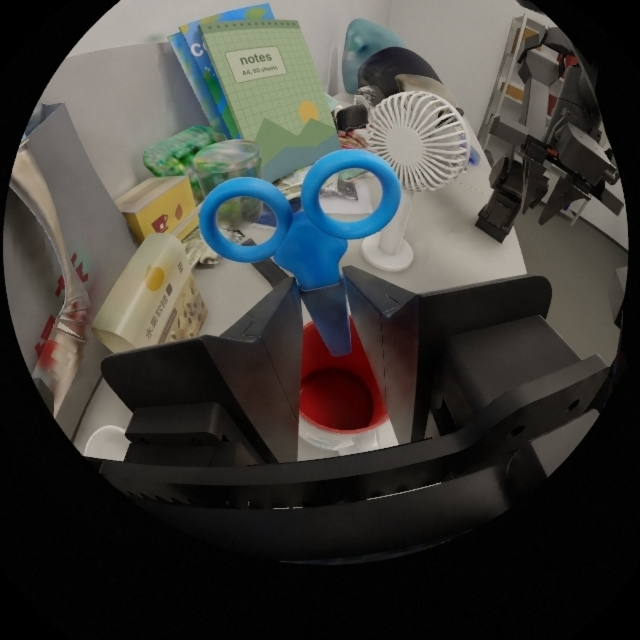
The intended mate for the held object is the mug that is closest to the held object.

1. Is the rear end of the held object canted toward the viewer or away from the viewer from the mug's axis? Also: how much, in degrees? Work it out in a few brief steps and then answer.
Bottom at [341, 352]
50 mm back along its center line: [329, 310]
If it were straight, that would be at [354, 306]
The difference has a component of 9.6 px toward the viewer
At about 1.7 px/mm, that's 9.6 / 1.7 = 5.6 mm
Its rear end leans asin(5.6 / 50) = 6° that way, so its bottom points away from the viewer
Answer: toward, 6°

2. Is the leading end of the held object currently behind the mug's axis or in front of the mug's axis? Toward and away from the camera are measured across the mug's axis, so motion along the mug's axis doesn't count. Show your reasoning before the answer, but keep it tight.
Bottom at [341, 352], mug at [346, 368]
Gap along the axis ≈ 0.6 mm
Pushed straight in, it lands at [341, 352]
Its miss has a component of 14.0 px away from the viewer
Scale that way ≈ 1.44 px/mm
Offset = 14.0 / 1.44 = 9.7 mm
Answer: behind

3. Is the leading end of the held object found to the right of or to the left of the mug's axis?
left

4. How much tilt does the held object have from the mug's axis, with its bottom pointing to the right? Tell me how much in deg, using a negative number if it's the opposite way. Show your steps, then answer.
Bottom at [341, 352]
50 mm back along its center line: [329, 310]
If it were straight, that would be at [354, 306]
The difference has a component of 22.3 px to the left
At about 2.09 px/mm, that's 22.3 / 2.09 = 10.7 mm
Its rear end leans asin(10.7 / 50) = 12° that way, so its bottom points to the right
Answer: 12
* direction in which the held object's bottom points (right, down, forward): [0.19, 0.50, 0.85]
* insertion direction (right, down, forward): [-0.05, 0.54, 0.84]
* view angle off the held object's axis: 24°
